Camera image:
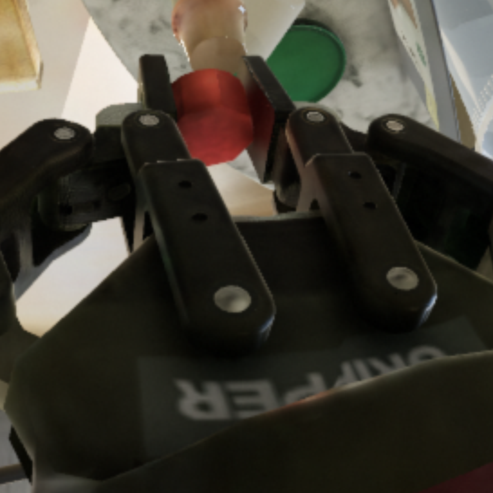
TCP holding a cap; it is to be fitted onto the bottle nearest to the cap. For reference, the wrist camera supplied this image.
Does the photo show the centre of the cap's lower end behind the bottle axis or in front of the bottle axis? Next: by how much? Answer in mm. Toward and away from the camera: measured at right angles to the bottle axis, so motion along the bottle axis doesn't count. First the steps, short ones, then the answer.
Leading end at (203, 101), bottle at (218, 58)
Gap along the axis ≈ 20.5 mm
Pushed straight on, it lands at (196, 54)
Its miss has a component of 8.1 px toward the viewer
Scale that way ≈ 2.41 px/mm
Offset = 8.1 / 2.41 = 3.4 mm
So: 3.4 mm in front
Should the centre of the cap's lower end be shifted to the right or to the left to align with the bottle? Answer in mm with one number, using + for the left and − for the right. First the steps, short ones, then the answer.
Leading end at (203, 101), bottle at (218, 58)
Gap along the axis ≈ 20.5 mm
Pushed straight on, it lands at (196, 54)
Its miss has a component of 21.2 px to the left
Scale that way ≈ 3.19 px/mm
Offset = 21.2 / 3.19 = 6.6 mm
So: -6.6
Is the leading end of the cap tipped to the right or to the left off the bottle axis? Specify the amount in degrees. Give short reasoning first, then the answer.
Leading end at (203, 101)
10 mm back along its center line: (208, 126)
If it were straight, that would be at (208, 126)
The difference has a component of 0.3 px to the right
At about 3.69 px/mm, that's 0.3 / 3.69 = 0.1 mm
Its tail end leans asin(0.1 / 10) = 1° that way, so its leading end points to the left
So: 1° left
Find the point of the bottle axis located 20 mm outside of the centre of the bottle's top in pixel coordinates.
(227, 103)
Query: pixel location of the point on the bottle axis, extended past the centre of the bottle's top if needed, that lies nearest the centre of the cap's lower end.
(228, 104)
